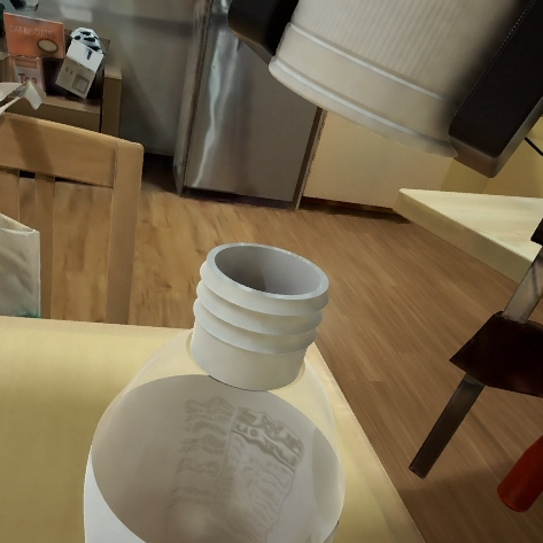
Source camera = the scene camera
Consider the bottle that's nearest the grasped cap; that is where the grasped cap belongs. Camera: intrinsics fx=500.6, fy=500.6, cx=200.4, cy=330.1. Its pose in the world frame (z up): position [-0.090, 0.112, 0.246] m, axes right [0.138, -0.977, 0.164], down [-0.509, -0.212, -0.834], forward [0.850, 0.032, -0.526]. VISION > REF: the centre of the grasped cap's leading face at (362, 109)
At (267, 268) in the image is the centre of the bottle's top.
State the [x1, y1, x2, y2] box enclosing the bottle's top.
[206, 242, 328, 299]
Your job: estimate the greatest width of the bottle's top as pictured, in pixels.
126
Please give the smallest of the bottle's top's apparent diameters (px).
50
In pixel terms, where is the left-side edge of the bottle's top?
(207, 252)
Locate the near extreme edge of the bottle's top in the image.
(257, 294)
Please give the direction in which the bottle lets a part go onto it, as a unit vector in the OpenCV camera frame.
[-0.16, 0.83, 0.53]
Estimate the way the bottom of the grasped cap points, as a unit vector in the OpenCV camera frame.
[-0.33, 0.74, 0.58]
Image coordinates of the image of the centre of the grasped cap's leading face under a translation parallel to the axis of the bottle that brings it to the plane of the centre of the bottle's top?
(306, 289)
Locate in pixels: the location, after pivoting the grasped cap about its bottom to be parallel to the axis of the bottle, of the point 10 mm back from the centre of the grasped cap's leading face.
(385, 37)
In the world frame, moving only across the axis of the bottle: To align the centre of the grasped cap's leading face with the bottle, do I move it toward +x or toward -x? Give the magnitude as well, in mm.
6.0 mm +x
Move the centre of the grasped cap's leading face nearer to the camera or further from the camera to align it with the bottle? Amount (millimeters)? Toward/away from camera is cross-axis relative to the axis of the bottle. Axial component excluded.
5.0 mm further
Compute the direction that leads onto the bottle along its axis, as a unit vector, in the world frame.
[0.00, 0.00, -1.00]
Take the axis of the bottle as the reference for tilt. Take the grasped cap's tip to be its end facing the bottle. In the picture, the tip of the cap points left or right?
left
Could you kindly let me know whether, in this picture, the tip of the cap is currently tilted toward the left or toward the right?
The tip is tilted toward the left.
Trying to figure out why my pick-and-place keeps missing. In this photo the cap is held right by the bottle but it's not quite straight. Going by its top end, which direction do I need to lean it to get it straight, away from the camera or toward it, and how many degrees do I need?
Away from the camera, 2°
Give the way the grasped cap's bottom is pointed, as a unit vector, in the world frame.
[0.07, 0.19, -0.98]
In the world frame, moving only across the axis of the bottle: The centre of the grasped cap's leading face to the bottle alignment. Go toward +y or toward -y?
+y
